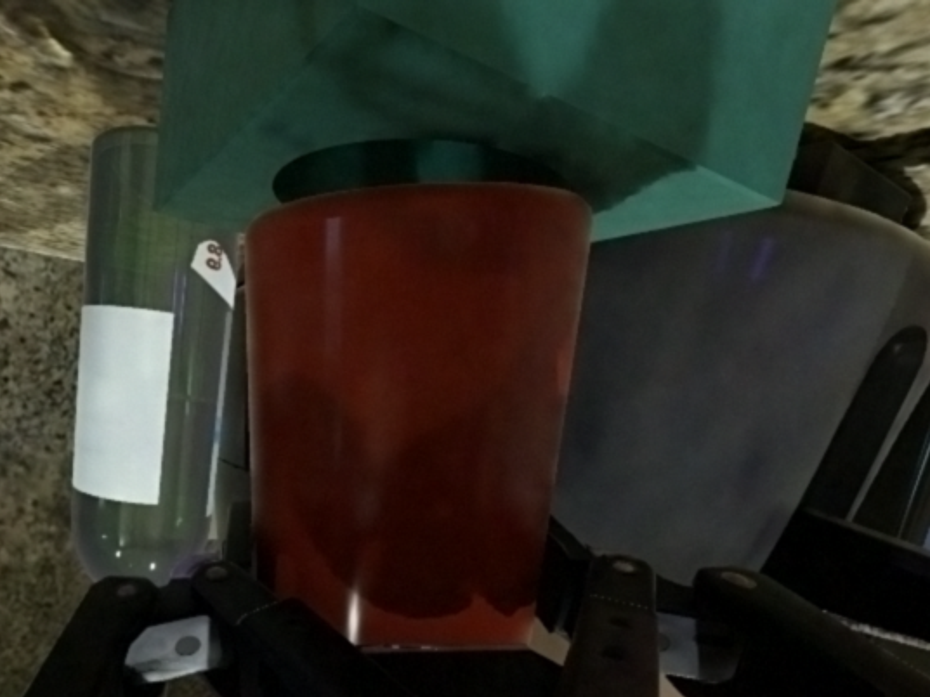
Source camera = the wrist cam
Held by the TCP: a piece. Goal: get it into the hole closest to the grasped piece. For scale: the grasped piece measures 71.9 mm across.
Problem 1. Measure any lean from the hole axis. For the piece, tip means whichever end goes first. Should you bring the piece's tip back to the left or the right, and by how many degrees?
The right, 6°
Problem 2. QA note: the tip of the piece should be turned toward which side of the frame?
Right
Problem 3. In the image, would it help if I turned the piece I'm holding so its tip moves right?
Yes
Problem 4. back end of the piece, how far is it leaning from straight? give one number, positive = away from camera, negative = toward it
+9°
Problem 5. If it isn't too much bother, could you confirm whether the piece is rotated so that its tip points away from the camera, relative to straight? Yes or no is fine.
No
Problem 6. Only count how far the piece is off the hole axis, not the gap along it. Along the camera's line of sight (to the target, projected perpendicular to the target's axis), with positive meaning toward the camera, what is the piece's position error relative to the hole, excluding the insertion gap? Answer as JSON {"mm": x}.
{"mm": 22.9}
